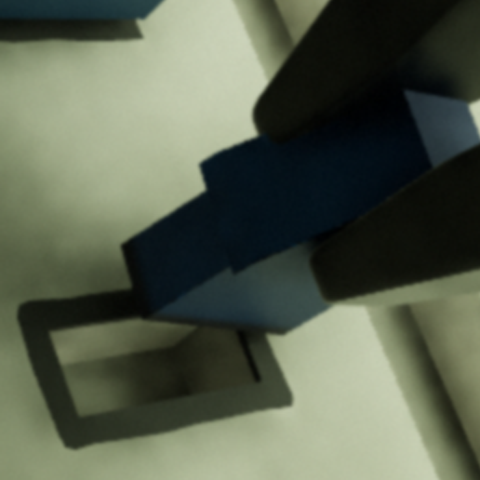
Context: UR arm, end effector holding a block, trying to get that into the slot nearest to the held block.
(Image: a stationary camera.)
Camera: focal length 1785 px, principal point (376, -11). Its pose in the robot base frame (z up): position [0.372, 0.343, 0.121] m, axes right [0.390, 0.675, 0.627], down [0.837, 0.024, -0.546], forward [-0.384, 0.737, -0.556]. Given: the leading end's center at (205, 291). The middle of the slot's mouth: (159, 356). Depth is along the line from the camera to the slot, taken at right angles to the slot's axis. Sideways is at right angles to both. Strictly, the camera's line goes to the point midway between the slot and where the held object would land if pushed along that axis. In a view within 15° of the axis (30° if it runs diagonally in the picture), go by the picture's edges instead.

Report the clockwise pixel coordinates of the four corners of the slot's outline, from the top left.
(46, 327), (231, 301), (263, 382), (78, 418)
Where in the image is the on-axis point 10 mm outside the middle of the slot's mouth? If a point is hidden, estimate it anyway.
(232, 299)
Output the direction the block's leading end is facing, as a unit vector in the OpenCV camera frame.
[-0.77, 0.51, 0.39]
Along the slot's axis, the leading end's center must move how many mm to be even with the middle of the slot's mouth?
3 mm
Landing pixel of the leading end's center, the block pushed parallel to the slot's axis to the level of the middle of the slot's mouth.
(182, 309)
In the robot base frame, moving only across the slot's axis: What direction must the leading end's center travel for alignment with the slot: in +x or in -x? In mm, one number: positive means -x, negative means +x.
-4
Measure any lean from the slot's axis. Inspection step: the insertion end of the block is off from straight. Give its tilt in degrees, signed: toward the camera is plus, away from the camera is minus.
11°
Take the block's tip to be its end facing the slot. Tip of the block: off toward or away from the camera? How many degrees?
Toward, 11°
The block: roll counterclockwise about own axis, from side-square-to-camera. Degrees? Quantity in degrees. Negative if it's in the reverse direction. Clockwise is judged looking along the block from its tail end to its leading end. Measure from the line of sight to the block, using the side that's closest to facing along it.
-24
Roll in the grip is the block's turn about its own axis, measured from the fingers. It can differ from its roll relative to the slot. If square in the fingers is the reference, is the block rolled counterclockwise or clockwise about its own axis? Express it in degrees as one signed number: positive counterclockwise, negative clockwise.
-5
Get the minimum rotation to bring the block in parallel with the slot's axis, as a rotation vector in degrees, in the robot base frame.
[12, -1, 0]
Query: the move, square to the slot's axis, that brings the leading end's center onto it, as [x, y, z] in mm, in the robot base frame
[3.6, -4.2, 0.0]
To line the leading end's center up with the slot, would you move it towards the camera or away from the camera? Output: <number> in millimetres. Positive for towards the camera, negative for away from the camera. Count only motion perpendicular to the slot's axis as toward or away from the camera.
5
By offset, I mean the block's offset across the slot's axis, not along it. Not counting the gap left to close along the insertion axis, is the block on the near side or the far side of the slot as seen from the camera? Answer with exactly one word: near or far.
far
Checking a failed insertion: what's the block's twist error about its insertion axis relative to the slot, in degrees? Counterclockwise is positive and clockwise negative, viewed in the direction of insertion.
-6°
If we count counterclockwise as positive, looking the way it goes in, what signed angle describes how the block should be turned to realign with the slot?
6°
